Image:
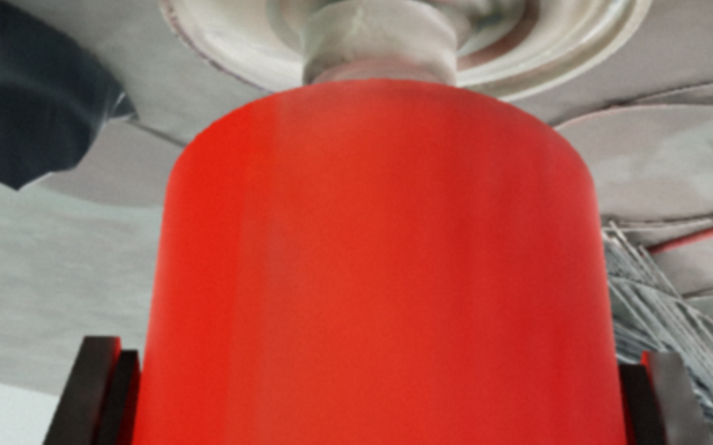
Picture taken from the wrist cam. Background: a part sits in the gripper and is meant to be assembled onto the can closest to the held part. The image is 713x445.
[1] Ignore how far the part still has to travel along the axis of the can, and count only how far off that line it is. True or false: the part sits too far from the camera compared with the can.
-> False

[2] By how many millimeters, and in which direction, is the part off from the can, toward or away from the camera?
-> 4 mm toward the camera

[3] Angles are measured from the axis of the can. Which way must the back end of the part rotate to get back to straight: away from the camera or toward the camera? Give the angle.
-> Away from the camera, 13.3°

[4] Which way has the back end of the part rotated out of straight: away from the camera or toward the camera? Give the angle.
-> Toward the camera, 13.3°

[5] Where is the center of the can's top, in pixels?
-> (378, 94)

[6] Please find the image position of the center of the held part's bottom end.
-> (379, 219)

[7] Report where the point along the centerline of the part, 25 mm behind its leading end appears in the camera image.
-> (377, 394)

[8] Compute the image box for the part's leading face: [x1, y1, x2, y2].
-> [165, 79, 597, 325]

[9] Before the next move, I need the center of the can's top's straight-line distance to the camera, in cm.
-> 16.9 cm

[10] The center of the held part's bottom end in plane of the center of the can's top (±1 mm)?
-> no

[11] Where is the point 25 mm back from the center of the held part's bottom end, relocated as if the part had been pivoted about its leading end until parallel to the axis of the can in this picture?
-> (378, 410)
